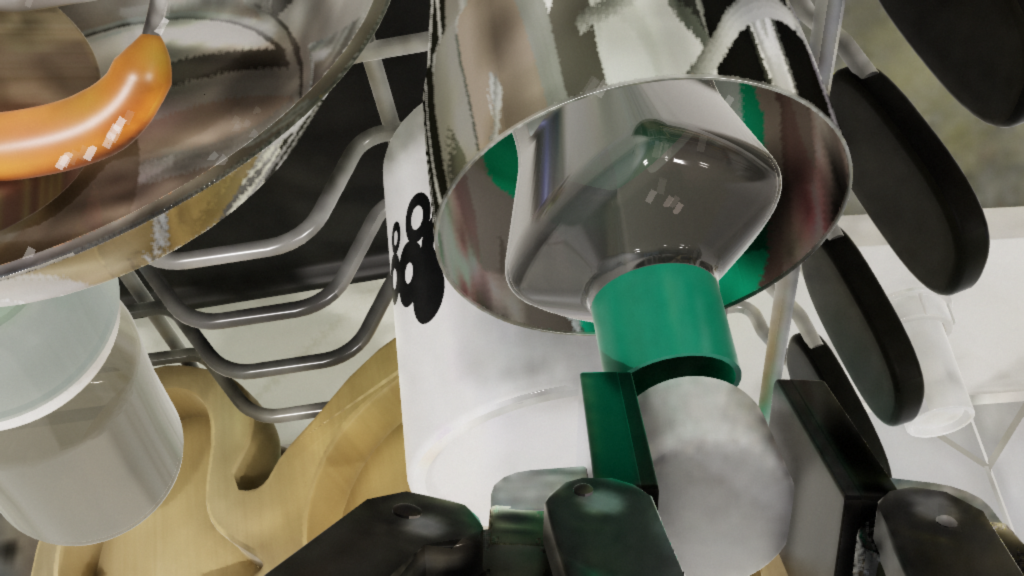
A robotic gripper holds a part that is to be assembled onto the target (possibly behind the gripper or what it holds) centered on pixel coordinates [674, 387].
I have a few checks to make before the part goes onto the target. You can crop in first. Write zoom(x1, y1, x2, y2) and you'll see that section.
zoom(530, 236, 870, 576)
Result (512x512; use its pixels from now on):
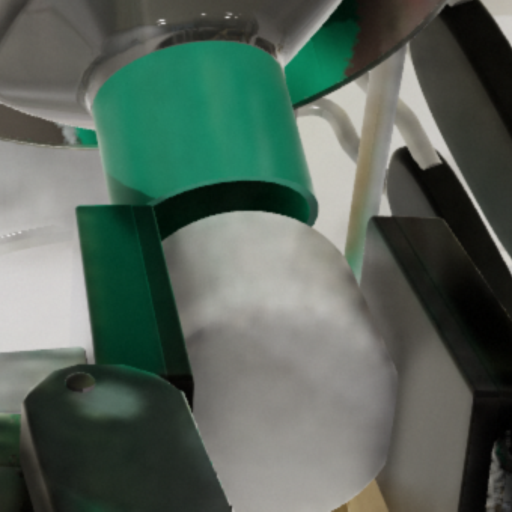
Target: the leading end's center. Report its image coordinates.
[240, 318]
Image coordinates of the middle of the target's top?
[217, 228]
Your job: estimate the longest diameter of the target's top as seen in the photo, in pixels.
205
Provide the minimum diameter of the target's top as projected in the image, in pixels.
94
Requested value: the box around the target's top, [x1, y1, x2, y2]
[116, 176, 318, 276]
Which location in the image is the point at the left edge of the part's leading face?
[122, 344]
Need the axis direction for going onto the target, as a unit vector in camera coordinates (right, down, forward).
[-0.12, -0.83, 0.55]
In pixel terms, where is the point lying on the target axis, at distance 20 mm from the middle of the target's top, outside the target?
[259, 417]
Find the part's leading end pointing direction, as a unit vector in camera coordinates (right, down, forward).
[-0.02, -0.38, 0.93]
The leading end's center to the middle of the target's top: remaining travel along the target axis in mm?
9.1 mm
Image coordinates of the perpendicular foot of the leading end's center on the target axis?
[236, 311]
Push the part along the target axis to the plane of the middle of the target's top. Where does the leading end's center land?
[221, 235]
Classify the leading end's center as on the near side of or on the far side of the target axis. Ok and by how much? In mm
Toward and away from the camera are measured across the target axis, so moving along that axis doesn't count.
1.6 mm to the far side
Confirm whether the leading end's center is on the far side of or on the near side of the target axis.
far side
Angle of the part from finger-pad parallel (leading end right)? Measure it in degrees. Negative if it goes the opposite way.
-1
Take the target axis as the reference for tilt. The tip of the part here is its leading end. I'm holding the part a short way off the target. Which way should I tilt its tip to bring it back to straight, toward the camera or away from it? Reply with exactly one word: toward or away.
toward
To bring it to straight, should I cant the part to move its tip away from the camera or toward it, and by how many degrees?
Tip toward the camera, 35°
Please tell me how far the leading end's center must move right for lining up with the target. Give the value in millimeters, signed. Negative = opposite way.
-0.3
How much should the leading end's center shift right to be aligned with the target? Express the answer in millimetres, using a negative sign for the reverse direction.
-0.3
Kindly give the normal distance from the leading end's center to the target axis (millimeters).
1.6
